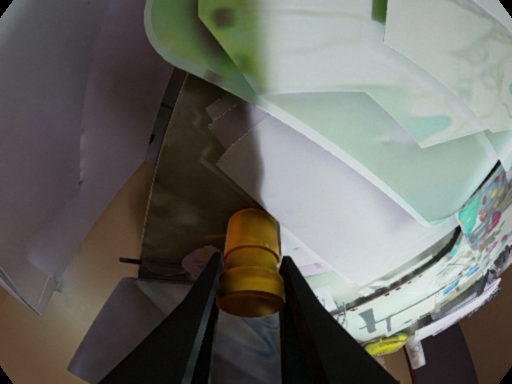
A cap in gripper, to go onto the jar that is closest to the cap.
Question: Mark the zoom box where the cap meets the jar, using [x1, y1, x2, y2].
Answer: [210, 210, 330, 330]
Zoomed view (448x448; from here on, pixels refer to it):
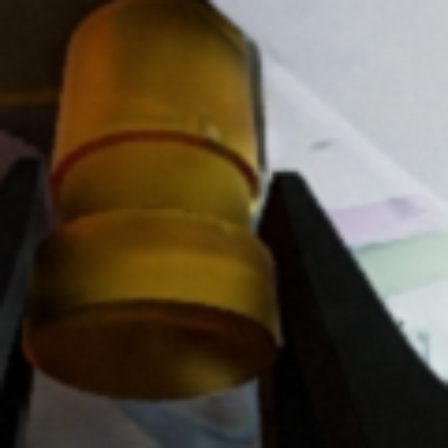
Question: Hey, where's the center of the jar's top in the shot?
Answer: (153, 262)
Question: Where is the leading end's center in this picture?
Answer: (152, 275)
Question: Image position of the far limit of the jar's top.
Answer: (152, 308)
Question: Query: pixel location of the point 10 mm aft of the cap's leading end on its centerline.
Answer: (151, 351)
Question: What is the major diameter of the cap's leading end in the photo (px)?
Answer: 242 px
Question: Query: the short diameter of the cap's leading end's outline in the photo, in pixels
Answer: 119 px
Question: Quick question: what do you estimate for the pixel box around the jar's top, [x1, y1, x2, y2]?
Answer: [53, 207, 254, 307]
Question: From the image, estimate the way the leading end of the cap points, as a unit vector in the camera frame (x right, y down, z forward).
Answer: [0.00, -0.58, 0.82]
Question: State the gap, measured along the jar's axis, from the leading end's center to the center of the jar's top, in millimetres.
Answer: 3.1 mm
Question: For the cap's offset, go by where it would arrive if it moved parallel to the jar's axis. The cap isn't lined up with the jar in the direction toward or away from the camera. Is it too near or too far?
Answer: Too near
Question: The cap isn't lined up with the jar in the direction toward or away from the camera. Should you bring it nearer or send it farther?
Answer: Farther
